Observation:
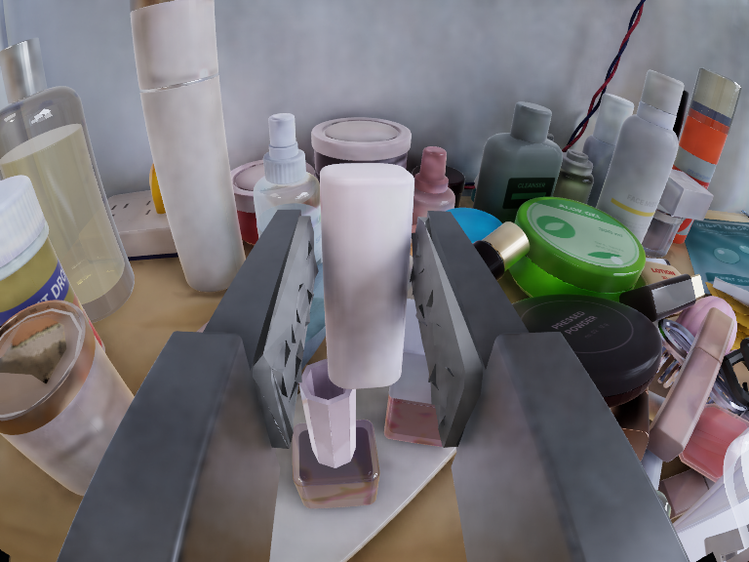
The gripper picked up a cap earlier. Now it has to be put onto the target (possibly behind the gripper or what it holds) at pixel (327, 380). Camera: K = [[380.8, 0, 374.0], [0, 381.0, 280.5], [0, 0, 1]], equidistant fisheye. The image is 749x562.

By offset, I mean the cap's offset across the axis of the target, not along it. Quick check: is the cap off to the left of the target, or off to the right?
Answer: It's off to the right.
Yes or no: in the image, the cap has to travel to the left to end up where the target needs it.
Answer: Yes
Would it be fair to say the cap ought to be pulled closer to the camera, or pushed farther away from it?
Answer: pushed
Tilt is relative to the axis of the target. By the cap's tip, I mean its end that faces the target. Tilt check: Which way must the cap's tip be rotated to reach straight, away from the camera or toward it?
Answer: The tip must be rotated 12° away from the camera.
